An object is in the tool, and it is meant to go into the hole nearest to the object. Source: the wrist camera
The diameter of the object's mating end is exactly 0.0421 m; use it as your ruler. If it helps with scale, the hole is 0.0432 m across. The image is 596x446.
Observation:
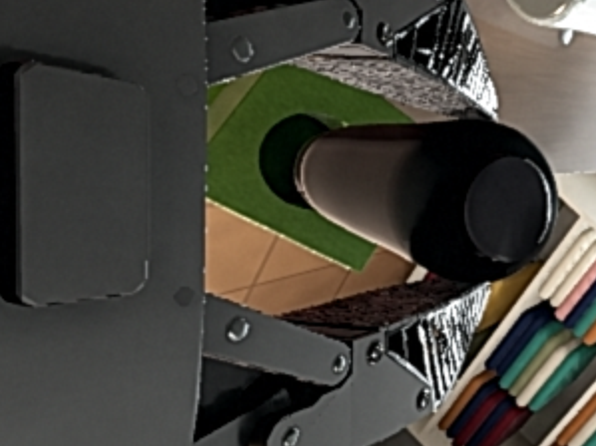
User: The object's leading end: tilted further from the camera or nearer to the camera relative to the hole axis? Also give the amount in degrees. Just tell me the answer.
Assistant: 1.6° further

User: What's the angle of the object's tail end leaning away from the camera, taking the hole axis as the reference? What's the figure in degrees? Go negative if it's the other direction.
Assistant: -1.6

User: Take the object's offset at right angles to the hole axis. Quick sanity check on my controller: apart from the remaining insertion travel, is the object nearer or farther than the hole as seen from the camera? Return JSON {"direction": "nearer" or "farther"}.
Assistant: {"direction": "farther"}
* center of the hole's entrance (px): [316, 161]
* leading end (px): [343, 173]
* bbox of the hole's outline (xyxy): [258, 112, 367, 209]
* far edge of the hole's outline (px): [366, 171]
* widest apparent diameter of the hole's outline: 110 px
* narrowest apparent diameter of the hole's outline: 97 px
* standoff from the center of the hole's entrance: 23.1 mm
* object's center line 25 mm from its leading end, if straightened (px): [368, 177]
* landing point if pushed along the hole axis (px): [323, 169]
